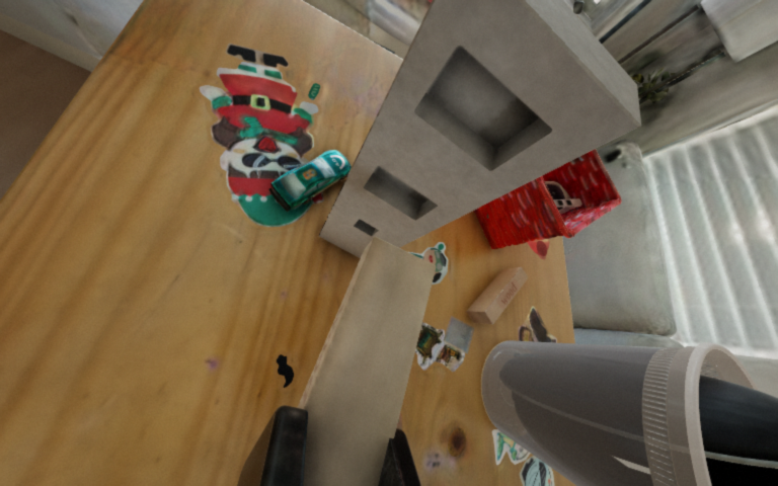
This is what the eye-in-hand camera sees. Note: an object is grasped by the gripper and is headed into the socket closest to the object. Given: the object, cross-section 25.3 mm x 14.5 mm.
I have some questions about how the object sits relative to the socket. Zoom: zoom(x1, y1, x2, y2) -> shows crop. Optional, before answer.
zoom(200, 36, 650, 486)
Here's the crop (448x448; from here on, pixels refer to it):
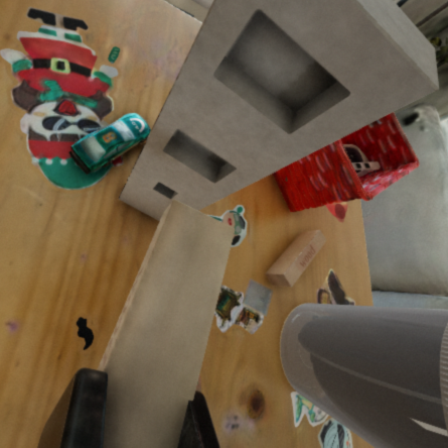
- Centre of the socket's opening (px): (198, 159)
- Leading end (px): (198, 219)
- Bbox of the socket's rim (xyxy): [162, 128, 237, 183]
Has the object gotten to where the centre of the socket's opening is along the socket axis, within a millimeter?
No
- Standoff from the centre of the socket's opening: 2.75 cm
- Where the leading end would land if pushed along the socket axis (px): (220, 164)
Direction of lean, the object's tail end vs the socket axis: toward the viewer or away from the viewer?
Toward
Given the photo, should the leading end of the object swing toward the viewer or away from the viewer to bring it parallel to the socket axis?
Toward
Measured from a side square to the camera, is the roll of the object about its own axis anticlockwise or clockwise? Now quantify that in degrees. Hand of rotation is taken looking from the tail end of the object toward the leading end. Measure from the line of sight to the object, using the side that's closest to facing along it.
15.9° clockwise
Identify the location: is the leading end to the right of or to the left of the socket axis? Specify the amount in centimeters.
0.98 cm right
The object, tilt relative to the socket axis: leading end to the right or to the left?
Left
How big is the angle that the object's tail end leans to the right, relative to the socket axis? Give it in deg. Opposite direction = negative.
3.0
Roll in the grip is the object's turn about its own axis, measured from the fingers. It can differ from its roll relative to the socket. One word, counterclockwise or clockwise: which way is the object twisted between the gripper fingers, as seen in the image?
counterclockwise
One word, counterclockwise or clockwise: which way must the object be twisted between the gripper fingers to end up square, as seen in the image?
clockwise
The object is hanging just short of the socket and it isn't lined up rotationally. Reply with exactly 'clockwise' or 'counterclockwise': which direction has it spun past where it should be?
counterclockwise
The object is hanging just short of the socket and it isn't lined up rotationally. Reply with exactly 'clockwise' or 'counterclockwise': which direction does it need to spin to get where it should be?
clockwise
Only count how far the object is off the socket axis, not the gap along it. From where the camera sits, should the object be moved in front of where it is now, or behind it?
behind
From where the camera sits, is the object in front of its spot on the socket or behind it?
in front
